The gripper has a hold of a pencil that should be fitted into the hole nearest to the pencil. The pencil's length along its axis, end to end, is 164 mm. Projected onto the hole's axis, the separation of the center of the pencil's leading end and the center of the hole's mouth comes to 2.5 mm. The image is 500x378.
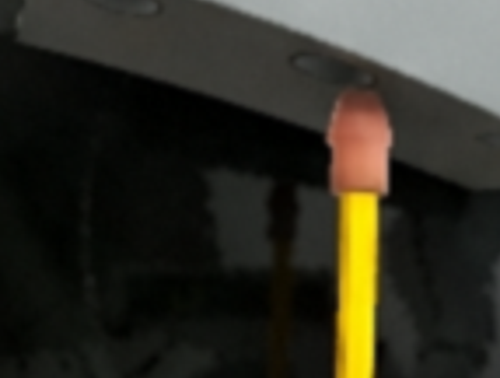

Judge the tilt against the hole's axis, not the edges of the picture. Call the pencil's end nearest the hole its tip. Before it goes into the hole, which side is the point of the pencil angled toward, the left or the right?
It's angled toward the left.
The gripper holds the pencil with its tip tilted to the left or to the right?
The tip is tilted to the left.
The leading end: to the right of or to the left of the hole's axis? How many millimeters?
right, 6.4 mm
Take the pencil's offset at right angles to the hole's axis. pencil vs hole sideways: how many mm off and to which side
6.4 mm, right
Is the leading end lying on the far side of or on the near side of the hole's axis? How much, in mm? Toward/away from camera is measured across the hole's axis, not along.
Can't tell exactly from this view: probably between 4.0 mm to the near side and 7.0 mm to the far side. A closer look or another angle would help.
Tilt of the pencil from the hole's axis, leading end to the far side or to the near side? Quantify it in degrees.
near side, 1 degree
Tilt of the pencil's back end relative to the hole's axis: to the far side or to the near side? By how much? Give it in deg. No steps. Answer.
far side, 1 degree
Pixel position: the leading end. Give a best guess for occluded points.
[359, 92]
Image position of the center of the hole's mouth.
[333, 70]
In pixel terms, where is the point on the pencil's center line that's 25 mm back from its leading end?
[359, 206]
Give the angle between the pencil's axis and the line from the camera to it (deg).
75 degrees
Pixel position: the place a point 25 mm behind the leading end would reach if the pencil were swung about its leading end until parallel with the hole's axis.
[333, 202]
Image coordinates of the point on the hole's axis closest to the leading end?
[331, 81]
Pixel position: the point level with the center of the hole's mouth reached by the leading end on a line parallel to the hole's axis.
[362, 81]
